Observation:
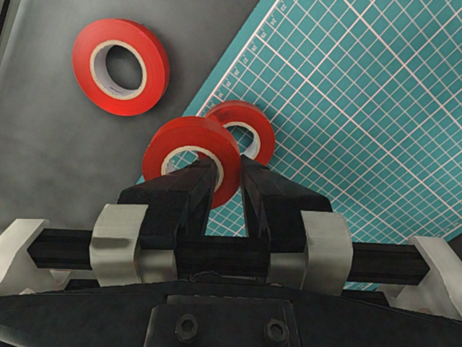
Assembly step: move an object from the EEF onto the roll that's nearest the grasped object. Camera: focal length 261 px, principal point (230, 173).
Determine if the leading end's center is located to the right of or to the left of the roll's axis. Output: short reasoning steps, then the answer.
Leading end at (195, 159), roll at (235, 145)
Gap along the axis ≈ 27.1 mm
Pushed straight on, it lands at (199, 143)
Its miss has a component of 36.3 px to the left
Scale that way ≈ 1.33 px/mm
Offset = 36.3 / 1.33 = 27.3 mm
Answer: left
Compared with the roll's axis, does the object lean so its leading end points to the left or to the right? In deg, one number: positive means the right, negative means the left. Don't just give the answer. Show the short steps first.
Leading end at (195, 159)
10 mm back along its center line: (194, 167)
If it were straight, that would be at (194, 166)
The difference has a component of 0.2 px to the right
At about 1.6 px/mm, that's 0.2 / 1.6 = 0.1 mm
Its tail end leans asin(0.1 / 10) = 1° that way, so its leading end points to the left
Answer: -1
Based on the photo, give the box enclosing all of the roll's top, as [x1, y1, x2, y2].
[196, 106, 275, 179]
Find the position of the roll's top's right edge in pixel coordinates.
(275, 148)
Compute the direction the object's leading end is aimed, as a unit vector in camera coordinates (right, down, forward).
[-0.03, -0.51, 0.86]
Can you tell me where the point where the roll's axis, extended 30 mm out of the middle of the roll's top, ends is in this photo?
(236, 164)
